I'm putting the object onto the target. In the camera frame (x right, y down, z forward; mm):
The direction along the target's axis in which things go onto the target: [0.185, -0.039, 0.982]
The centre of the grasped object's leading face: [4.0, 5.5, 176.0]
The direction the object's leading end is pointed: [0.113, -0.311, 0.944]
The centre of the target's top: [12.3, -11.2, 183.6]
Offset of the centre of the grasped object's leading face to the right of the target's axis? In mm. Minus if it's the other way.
-7

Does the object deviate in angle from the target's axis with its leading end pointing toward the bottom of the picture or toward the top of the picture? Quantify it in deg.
16 degrees up

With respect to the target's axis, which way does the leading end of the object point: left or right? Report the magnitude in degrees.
4 degrees left

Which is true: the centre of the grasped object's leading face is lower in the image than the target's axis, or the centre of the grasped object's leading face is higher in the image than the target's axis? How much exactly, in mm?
16 mm lower
